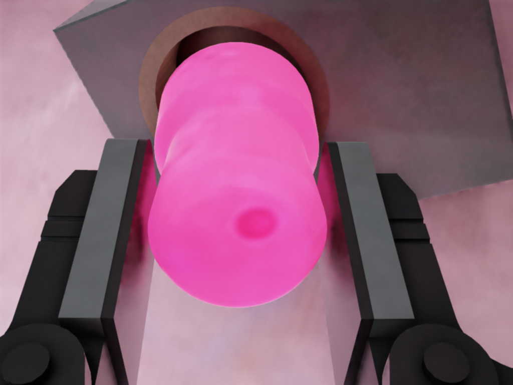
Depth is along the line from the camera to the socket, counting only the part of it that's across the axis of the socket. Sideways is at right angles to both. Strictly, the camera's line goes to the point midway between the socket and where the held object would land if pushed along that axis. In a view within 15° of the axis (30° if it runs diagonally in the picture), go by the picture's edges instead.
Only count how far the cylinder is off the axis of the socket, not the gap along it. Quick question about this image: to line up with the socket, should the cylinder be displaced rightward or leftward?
It should be displaced leftward.
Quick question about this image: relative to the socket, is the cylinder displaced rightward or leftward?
It's displaced rightward.
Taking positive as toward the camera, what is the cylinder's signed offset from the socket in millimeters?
+0.8 mm
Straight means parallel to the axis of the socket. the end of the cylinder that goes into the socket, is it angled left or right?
left
